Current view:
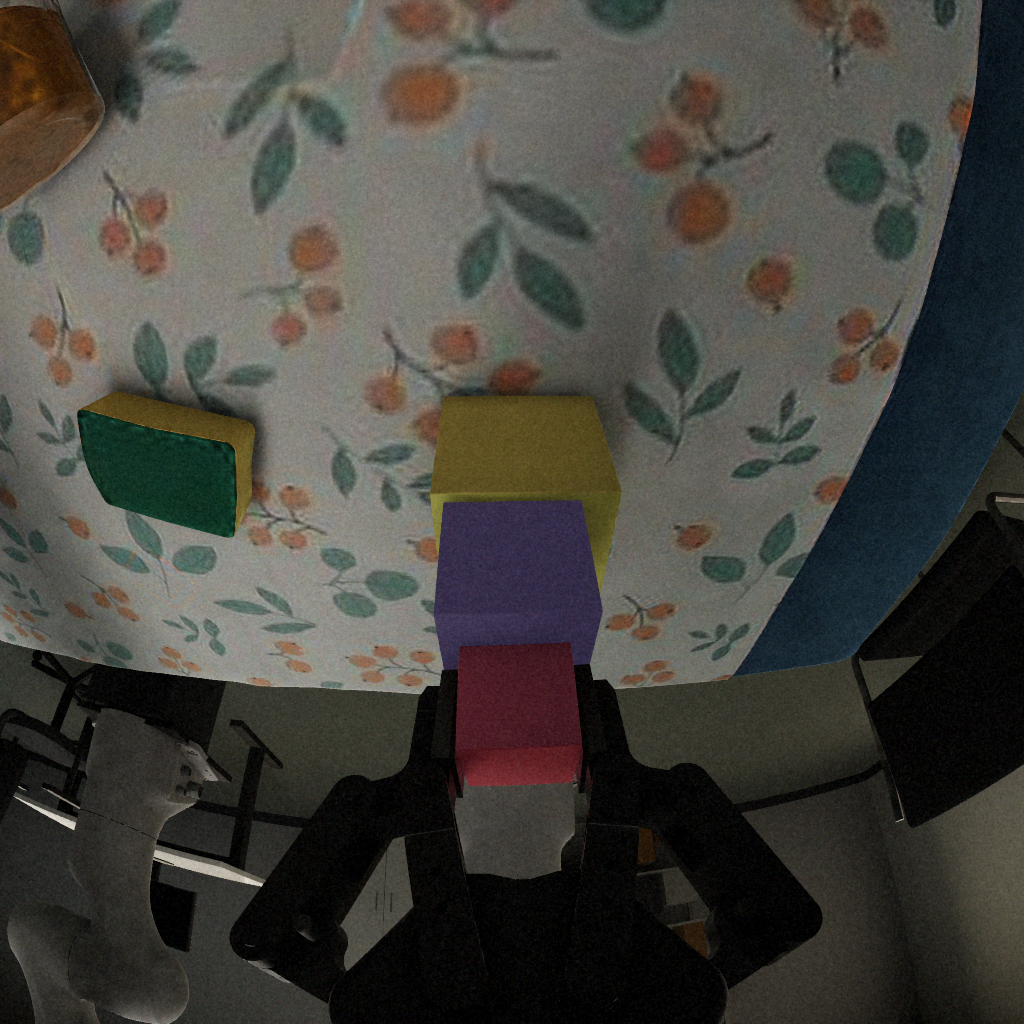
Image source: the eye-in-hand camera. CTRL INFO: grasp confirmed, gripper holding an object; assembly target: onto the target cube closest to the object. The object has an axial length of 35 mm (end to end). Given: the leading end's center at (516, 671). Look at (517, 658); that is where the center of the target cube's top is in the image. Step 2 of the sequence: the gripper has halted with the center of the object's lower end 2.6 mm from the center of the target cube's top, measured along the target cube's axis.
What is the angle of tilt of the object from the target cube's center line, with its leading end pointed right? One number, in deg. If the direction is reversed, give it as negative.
0
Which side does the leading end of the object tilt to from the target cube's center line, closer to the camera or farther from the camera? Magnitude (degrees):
0°
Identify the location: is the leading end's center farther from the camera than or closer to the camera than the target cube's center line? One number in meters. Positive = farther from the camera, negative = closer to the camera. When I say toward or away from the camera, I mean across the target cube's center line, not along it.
+0.004
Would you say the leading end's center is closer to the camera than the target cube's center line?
no
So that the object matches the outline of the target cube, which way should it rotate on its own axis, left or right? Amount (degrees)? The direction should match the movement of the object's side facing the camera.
2° right
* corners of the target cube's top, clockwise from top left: (432, 614), (604, 610), (584, 690), (447, 694)
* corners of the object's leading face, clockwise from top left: (458, 645), (571, 641), (564, 692), (469, 696)
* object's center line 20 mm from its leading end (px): (518, 725)
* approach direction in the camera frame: [-0.03, -0.68, 0.74]
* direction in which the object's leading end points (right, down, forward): [-0.03, -0.67, 0.74]
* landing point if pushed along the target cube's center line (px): (515, 665)
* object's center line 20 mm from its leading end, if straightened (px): (518, 725)
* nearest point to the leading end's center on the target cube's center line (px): (517, 665)
